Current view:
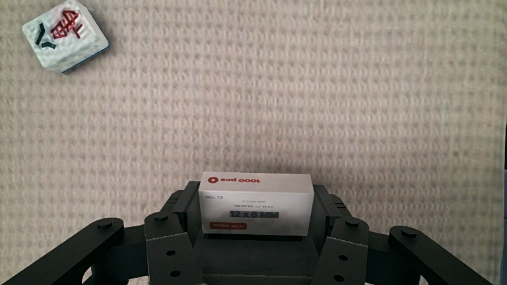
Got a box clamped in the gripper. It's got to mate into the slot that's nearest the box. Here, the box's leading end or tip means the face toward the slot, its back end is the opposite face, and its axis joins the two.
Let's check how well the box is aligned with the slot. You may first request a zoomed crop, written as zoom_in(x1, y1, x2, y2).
zoom_in(170, 85, 370, 285)
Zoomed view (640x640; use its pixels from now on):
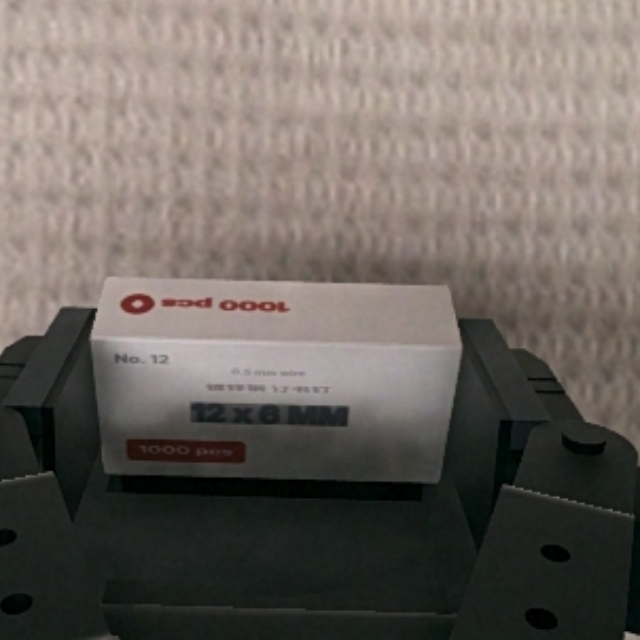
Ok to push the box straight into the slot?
Not yet. Tilt the box's back end 16° away from the camera, pivoting on its leading end. Shift the box 3.5 mm away from the camera. Then push it straight in.
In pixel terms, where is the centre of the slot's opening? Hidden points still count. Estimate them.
(272,469)
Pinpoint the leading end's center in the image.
(272,445)
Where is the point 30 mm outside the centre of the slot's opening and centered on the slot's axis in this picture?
(277,314)
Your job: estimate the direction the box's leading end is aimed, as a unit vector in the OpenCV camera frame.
[-0.02, 0.85, 0.53]
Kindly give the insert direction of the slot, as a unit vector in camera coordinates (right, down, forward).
[-0.02, 0.96, 0.28]
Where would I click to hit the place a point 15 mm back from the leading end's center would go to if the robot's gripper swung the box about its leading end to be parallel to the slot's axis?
(274,365)
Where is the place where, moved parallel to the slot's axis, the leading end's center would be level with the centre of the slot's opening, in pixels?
(271,481)
